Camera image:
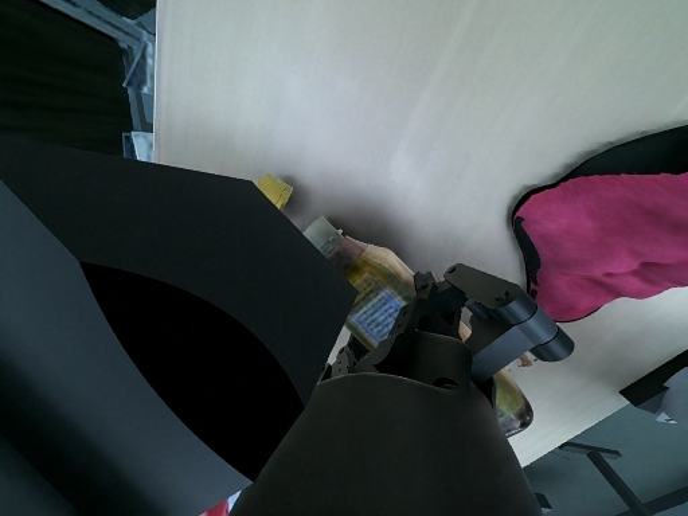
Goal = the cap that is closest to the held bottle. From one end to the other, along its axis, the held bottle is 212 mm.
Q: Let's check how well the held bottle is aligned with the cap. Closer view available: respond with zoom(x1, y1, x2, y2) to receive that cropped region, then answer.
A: zoom(240, 160, 420, 340)
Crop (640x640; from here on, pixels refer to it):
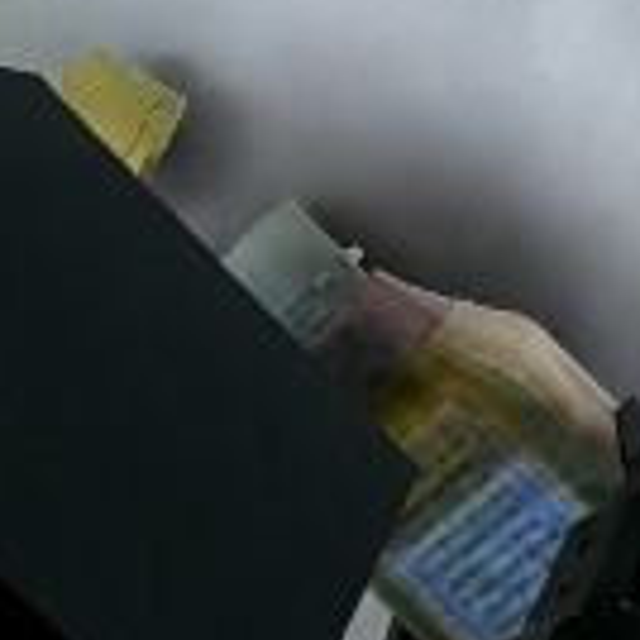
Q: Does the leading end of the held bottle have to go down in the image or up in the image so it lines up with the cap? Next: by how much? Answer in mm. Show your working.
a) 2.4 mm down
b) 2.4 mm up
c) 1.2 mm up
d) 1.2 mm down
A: Leading end at (252, 240), cap at (148, 164)
Gap along the axis ≈ 26.8 mm
Pushed straight in, it lands at (146, 176)
Its miss has a component of 11.4 px down in the image
Scale that way ≈ 4.7 px/mm
Offset = 11.4 / 4.7 = 2.4 mm
So: b
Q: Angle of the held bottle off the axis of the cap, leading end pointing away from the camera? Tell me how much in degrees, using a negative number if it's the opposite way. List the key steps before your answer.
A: If it were straight, the held bottle would be seen about 94° from end-on
It's seen about 79° from end-on
Its back end leans 94 - 79 = 15° toward the camera, so its leading end points away from the camera
So: +15
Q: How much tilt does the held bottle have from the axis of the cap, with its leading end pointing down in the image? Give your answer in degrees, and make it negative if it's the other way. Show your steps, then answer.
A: Leading end at (252, 240)
50 mm back along its center line: (406, 394)
If it were straight, that would be at (429, 346)
The difference has a component of 50.8 px down in the image
At about 4.19 px/mm, that's 50.8 / 4.19 = 12.1 mm
Its back end leans asin(12.1 / 50) = 14° that way, so its leading end points up in the image
So: -14
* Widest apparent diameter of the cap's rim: 125 px
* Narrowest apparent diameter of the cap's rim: 10 px
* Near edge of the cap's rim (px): (144, 160)
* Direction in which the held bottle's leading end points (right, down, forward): [-0.70, -0.71, -0.01]
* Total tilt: 21°
